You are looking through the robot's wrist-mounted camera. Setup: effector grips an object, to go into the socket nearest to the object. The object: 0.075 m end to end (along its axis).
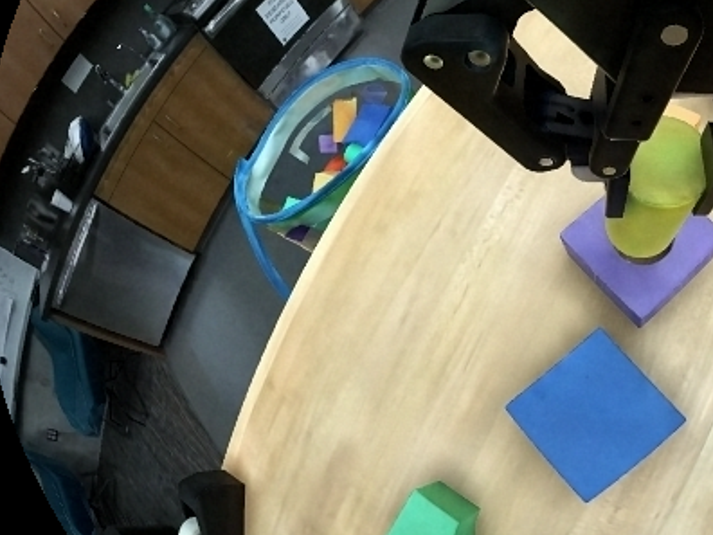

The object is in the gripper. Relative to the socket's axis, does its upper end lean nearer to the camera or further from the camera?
Nearer

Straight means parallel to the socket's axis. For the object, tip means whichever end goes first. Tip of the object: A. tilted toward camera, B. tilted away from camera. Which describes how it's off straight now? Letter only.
B

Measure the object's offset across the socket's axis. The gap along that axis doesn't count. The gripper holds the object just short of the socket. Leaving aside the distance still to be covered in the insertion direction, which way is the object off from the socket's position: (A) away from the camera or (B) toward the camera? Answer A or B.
B

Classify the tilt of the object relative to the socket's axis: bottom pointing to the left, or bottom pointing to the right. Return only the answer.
Left

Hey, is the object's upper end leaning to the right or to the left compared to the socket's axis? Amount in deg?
6° right

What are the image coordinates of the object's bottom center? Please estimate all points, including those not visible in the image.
[640, 223]

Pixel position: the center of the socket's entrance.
[643, 234]

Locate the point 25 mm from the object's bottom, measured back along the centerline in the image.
[646, 207]

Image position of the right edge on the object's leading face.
[675, 226]

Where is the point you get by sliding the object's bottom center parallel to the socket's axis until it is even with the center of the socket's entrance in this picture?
[639, 245]
